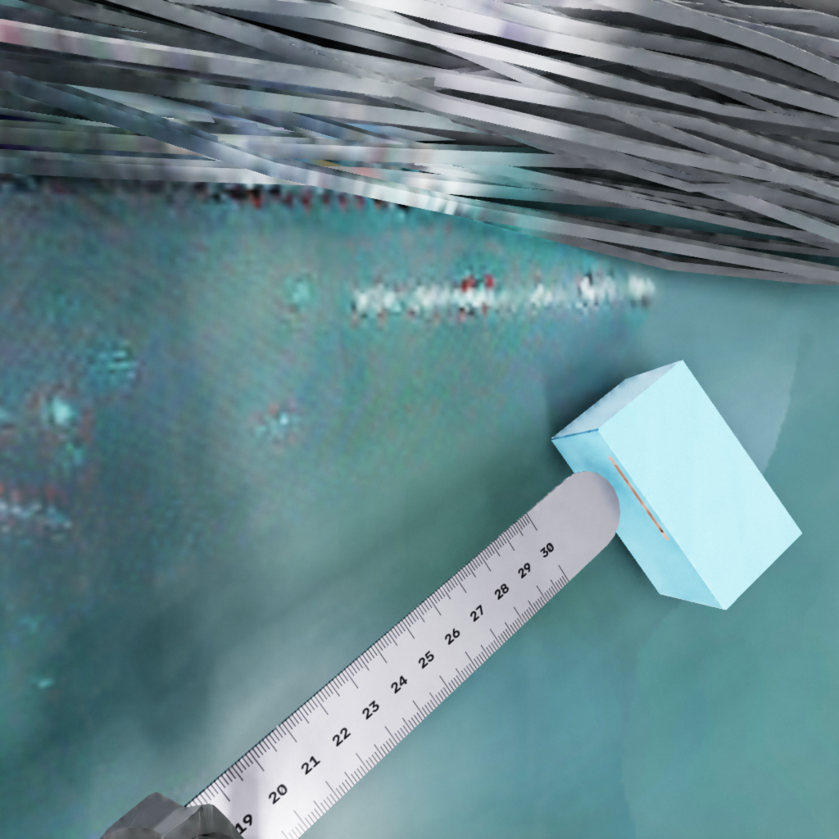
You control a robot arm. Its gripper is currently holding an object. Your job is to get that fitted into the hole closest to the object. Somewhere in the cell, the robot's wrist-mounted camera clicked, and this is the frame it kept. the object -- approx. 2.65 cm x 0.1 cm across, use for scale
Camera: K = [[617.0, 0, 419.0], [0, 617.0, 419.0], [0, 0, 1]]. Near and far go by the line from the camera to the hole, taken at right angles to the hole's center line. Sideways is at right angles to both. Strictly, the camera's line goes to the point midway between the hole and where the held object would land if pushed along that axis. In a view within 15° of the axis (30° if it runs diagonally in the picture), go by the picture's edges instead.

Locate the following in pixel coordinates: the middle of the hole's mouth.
(638, 498)
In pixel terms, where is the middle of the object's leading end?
(613, 488)
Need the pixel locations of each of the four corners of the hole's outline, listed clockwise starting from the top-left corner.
(613, 464), (616, 464), (664, 532), (660, 532)
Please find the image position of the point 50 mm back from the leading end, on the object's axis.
(505, 584)
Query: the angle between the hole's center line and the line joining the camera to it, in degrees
63.9°
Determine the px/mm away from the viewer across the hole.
1.4
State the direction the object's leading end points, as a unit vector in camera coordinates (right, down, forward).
[0.76, -0.55, 0.35]
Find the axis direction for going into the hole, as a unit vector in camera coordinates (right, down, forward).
[0.78, -0.57, 0.27]
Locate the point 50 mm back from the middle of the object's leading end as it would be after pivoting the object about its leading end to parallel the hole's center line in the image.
(500, 584)
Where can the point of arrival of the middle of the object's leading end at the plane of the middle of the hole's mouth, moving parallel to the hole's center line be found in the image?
(619, 482)
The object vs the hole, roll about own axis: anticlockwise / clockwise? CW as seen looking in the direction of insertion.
clockwise
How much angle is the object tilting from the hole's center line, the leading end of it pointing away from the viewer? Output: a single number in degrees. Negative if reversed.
5.1
